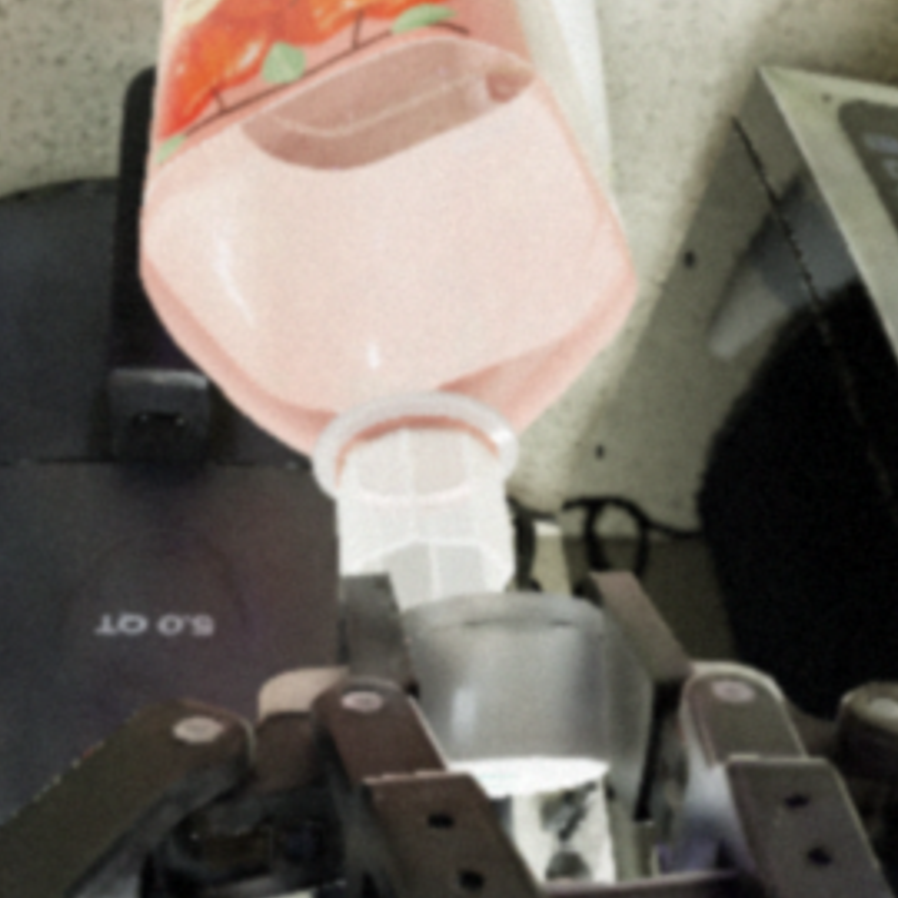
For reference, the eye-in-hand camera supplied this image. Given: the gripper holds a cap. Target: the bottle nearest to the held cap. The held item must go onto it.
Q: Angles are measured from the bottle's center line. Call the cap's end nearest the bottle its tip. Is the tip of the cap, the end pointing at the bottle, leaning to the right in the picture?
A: Yes
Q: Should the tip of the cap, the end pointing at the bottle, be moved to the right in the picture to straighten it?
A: No
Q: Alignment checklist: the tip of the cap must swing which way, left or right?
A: left
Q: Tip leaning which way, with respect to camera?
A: Toward the camera.
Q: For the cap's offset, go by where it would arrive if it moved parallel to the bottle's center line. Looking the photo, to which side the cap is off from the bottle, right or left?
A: Right
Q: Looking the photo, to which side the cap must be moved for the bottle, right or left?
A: Left
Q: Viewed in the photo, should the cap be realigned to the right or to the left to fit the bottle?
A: Left
